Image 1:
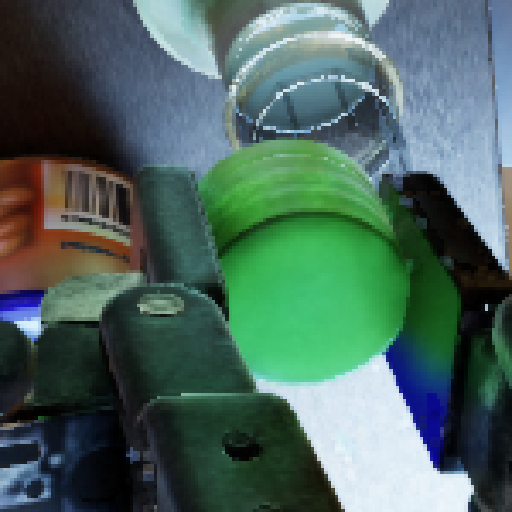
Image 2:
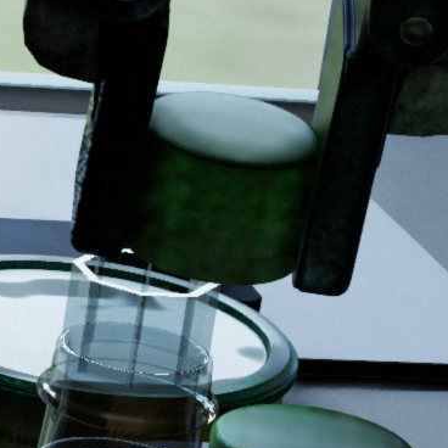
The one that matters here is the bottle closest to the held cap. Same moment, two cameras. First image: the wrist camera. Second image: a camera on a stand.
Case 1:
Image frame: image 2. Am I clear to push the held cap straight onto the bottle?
No. Tilt the held cap's tail end 7° to the far side, pivoting on its leading end. Move the held cap 8.0 mm left and 3.2 mm to the near side. Then slide it straight on.
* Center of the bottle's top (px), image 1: (339, 187)
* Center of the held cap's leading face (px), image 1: (280, 224)
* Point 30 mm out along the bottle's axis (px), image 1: (393, 349)
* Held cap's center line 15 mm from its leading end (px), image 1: (300, 291)
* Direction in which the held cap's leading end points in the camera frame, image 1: [0.00, -0.45, 0.89]
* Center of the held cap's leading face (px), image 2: (209, 244)
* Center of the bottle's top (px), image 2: (147, 272)
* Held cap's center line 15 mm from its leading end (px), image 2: (228, 145)
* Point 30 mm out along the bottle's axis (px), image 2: (178, 64)
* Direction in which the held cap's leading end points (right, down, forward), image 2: [-0.15, 0.88, 0.45]
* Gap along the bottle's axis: 4.5 mm
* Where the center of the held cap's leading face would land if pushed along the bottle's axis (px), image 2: (204, 274)
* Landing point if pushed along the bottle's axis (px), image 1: (275, 203)
